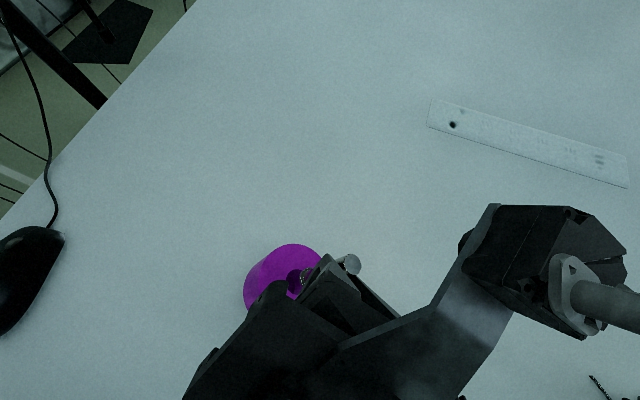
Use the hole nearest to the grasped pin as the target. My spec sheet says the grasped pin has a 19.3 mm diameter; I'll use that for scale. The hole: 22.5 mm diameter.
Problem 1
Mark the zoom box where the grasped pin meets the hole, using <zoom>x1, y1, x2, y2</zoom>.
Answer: <zoom>270, 230, 370, 330</zoom>
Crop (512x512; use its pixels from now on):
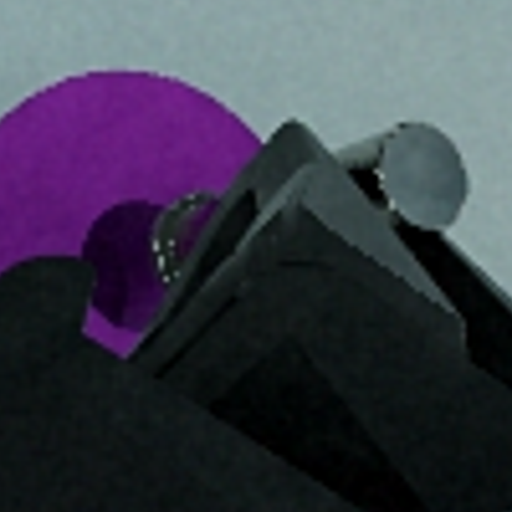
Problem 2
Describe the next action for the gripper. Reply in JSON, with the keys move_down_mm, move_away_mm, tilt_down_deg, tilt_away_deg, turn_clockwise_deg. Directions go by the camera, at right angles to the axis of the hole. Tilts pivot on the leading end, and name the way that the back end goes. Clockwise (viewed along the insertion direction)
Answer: {"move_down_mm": -1.7, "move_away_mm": -1.7, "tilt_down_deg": -1, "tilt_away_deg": 0, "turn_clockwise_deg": 0}
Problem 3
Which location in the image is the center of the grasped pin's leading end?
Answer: [201, 252]
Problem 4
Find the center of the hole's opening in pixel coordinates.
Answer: [139, 264]
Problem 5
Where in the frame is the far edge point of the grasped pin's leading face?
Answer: [248, 234]
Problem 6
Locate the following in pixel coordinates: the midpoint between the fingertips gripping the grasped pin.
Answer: [316, 182]
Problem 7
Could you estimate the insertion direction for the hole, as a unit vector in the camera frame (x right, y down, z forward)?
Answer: [-0.47, 0.41, 0.78]
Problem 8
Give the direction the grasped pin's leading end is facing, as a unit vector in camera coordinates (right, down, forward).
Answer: [-0.47, 0.40, 0.79]
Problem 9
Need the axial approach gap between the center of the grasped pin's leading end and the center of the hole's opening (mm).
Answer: 20 mm
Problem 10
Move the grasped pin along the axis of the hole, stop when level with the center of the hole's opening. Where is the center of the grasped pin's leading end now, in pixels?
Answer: [151, 271]
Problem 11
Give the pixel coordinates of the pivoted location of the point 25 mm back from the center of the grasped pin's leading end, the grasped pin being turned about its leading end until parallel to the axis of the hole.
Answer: [274, 225]
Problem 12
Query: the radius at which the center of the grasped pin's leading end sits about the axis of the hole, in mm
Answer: 2 mm
